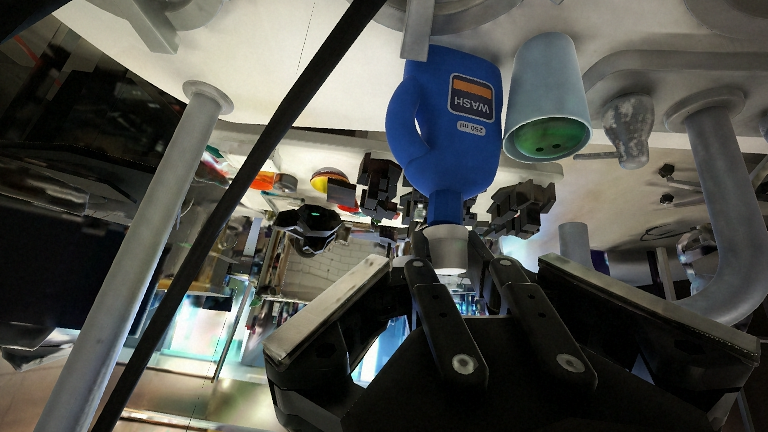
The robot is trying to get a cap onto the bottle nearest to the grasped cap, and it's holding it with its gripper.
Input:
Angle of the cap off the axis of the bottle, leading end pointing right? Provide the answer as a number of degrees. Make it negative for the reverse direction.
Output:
-6.9
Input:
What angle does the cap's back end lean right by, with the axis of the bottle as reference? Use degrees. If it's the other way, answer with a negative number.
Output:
6.9
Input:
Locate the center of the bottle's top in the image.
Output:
(444, 225)
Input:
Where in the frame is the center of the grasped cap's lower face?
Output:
(444, 231)
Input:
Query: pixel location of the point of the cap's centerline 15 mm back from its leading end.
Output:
(446, 257)
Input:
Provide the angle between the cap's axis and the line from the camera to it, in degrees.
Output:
73.0
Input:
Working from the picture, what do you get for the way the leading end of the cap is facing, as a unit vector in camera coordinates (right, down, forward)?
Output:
[0.01, -0.94, 0.35]
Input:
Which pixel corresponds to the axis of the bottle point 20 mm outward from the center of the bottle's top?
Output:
(442, 260)
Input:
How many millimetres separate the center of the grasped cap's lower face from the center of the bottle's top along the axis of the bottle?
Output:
3 mm
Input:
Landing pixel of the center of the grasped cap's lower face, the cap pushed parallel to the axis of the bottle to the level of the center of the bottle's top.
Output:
(445, 225)
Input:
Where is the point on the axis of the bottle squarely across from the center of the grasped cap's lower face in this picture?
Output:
(444, 231)
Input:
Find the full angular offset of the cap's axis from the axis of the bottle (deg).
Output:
7.0
